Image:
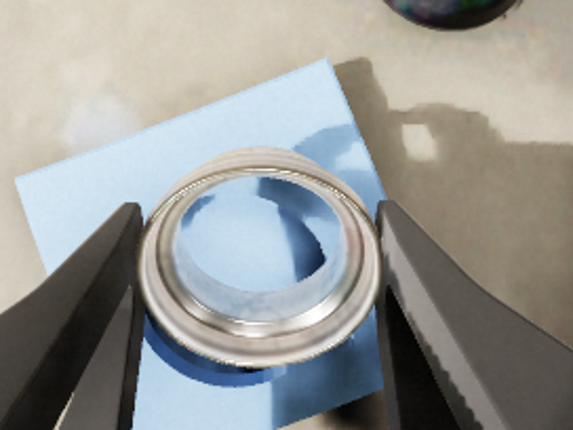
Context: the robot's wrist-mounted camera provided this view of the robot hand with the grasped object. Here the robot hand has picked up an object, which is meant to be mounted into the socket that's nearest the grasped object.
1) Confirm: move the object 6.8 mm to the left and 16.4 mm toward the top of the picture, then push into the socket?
Not yet. That move goes the wrong way. Tilt the object's back end 26 degrees toward the top of the picture, pivoting on its leading end. Move the object 6.8 mm to the left and 16.4 mm toward the bottom of the picture. Then push it straight in.
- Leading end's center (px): (260, 226)
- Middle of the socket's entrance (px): (230, 292)
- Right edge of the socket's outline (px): (333, 292)
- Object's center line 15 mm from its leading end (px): (259, 269)
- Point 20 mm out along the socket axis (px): (224, 310)

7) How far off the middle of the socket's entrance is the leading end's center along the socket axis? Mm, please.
Unclear when looking along the axis: probably 16 to 31 mm. A side view would help.
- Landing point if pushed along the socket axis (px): (261, 220)
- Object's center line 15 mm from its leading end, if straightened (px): (258, 232)
